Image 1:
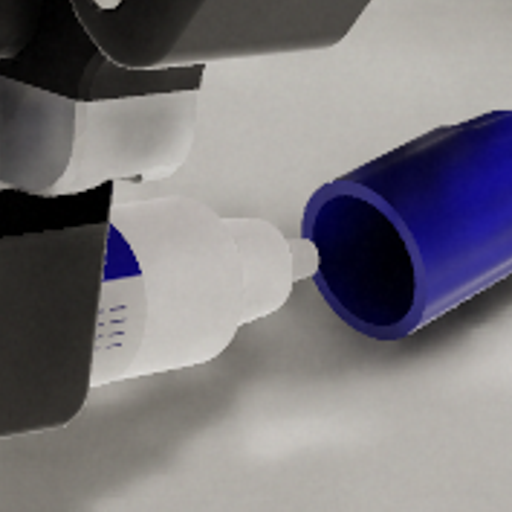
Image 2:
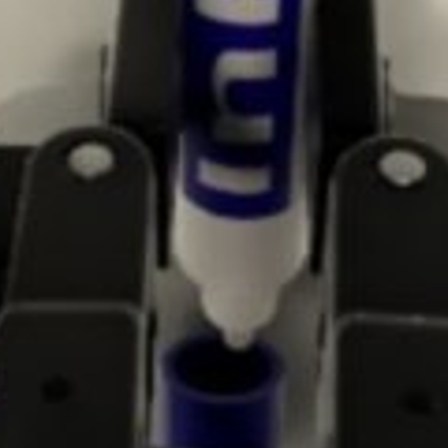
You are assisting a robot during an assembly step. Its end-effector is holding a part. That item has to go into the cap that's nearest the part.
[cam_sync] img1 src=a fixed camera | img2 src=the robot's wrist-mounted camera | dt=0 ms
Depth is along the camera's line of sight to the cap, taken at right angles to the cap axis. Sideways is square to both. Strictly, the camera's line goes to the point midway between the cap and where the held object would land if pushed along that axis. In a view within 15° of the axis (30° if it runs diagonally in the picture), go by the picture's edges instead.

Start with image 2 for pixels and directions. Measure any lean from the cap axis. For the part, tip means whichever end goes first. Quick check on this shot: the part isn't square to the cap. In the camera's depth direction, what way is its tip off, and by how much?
Away from the camera, 16°
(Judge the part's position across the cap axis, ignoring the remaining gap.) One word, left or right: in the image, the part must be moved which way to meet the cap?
left
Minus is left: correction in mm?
-2.0 mm
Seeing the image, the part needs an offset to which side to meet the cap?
The left
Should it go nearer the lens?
No
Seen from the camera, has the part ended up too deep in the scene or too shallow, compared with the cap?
Too shallow
